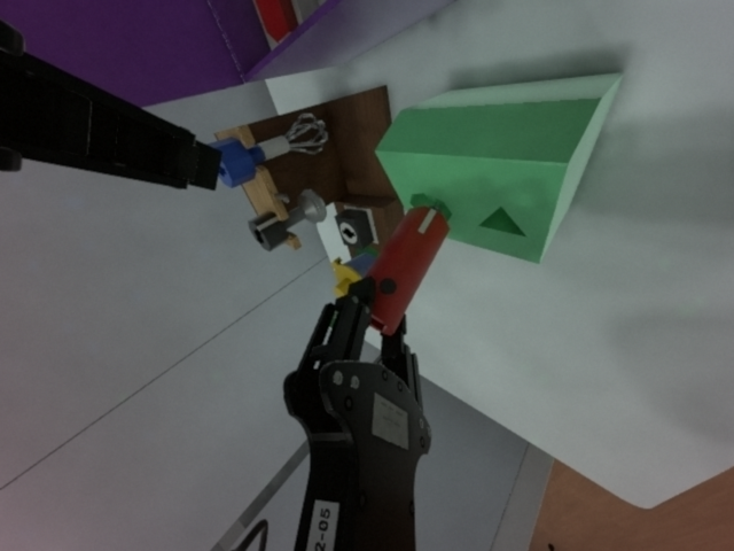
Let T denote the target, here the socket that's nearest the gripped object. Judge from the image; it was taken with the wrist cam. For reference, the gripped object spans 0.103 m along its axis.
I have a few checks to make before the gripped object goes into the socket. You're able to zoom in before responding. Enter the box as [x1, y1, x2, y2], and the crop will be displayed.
[350, 110, 570, 330]
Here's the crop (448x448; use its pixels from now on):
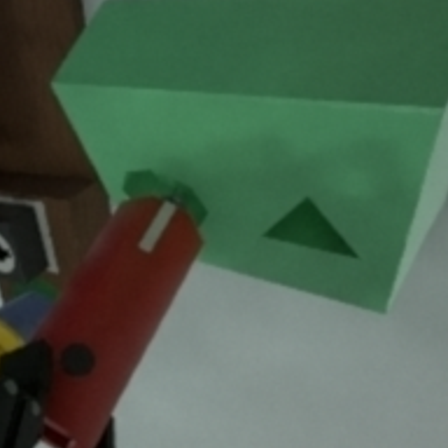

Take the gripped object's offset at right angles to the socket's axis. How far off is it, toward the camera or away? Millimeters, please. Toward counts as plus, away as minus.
+6 mm

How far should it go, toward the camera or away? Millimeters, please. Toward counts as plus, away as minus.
-6 mm

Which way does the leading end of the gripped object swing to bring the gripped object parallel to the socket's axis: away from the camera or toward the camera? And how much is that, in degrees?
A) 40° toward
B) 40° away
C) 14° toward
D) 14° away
C

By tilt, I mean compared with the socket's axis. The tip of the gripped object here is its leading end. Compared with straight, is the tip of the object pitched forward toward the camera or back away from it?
The tip is pitched back away from the camera.

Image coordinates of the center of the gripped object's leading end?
x=173, y=204

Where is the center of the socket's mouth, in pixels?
x=163, y=200

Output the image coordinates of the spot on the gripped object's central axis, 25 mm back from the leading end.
x=146, y=250

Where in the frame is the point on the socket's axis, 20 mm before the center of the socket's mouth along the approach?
x=139, y=241

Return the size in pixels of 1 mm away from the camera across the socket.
1.2

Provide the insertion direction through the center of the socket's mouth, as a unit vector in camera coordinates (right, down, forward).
[0.51, -0.85, 0.12]

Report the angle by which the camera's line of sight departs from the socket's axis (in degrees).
62

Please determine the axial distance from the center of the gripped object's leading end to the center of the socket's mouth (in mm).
2

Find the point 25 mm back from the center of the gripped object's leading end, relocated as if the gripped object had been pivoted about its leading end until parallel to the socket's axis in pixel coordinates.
x=143, y=257

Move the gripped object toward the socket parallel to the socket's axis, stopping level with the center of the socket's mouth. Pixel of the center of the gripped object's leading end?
x=176, y=199

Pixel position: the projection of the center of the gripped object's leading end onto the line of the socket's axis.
x=160, y=205

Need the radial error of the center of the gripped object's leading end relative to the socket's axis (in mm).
7
